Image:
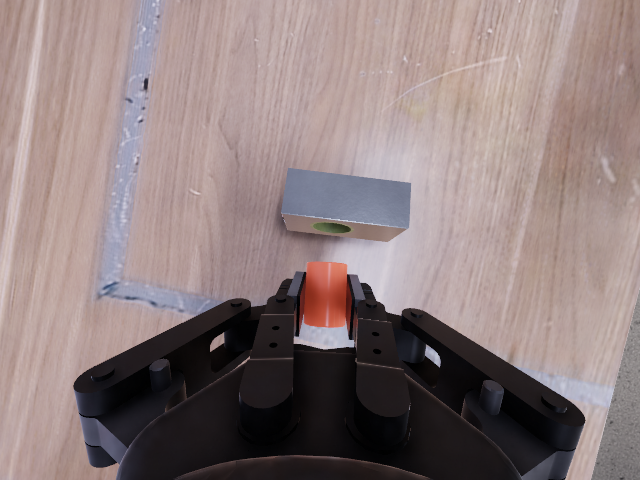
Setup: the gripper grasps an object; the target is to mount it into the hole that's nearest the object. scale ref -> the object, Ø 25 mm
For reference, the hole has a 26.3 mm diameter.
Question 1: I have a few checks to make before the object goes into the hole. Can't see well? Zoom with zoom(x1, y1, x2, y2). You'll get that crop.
zoom(220, 130, 420, 330)
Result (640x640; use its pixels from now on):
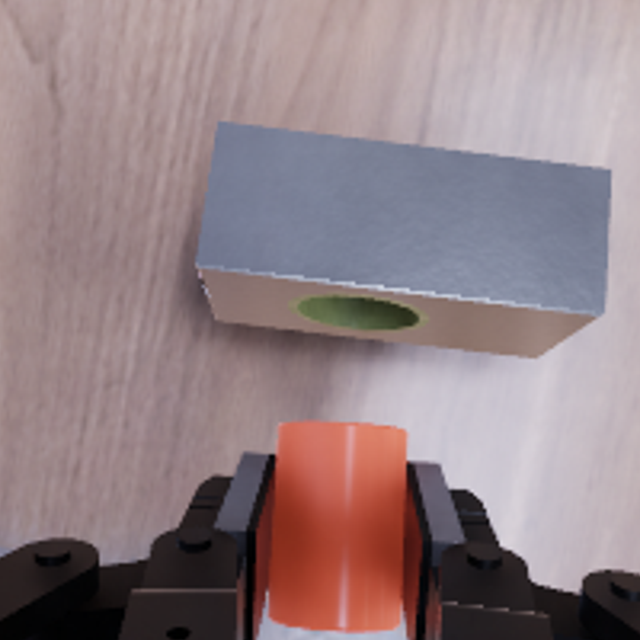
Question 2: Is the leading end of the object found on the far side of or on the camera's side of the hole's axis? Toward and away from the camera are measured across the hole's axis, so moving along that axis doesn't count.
camera's side
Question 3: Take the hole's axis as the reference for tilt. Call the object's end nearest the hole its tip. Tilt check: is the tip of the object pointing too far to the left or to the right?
left
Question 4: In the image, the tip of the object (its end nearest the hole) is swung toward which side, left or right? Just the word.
left
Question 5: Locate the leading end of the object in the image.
(342, 428)
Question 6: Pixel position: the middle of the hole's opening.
(358, 314)
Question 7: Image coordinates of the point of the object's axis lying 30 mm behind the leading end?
(335, 590)
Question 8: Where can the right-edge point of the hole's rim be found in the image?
(419, 320)
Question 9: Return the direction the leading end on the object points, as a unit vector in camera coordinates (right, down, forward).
[0.05, -0.98, 0.18]
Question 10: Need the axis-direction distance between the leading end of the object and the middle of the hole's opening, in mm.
26.5 mm
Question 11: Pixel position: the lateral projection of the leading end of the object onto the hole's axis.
(344, 436)
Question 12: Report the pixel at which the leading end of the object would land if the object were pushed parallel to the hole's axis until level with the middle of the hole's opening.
(357, 296)
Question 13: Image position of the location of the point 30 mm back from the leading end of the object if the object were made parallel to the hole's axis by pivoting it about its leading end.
(325, 589)
